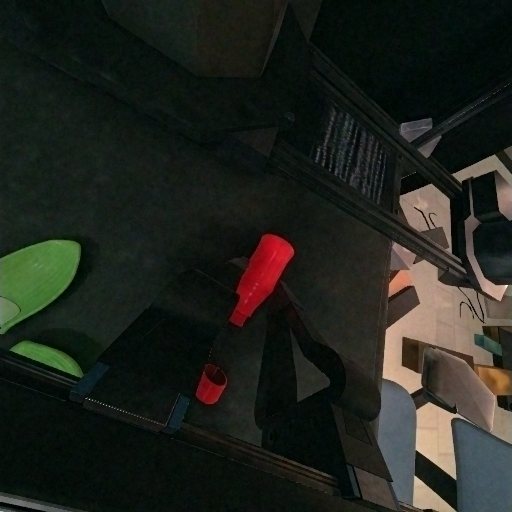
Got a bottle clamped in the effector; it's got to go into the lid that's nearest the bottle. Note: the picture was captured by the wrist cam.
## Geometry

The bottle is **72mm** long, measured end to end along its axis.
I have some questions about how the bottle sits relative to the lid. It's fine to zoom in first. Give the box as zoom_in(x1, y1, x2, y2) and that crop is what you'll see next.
zoom_in(130, 250, 290, 410)
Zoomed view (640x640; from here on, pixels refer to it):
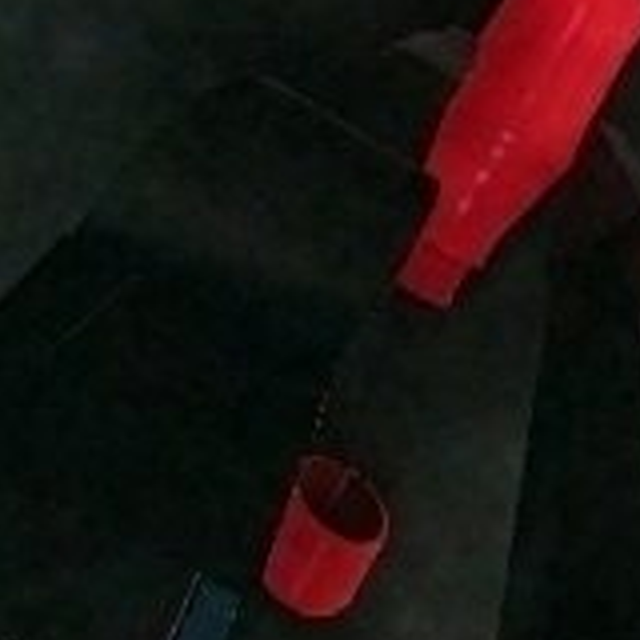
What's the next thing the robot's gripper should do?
Move the bottle 9.0 mm to the right and 3.7 mm away from the viewer. Then slide it straight in.
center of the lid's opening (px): (341, 498)
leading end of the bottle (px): (413, 282)
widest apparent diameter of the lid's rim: 99 px
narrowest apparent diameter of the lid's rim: 57 px
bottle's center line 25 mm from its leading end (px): (482, 165)
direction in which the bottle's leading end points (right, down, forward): [-0.52, 0.83, -0.20]
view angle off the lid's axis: 62°
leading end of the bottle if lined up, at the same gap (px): (455, 305)
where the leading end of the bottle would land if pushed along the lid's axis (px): (293, 478)
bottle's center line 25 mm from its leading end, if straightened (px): (483, 166)
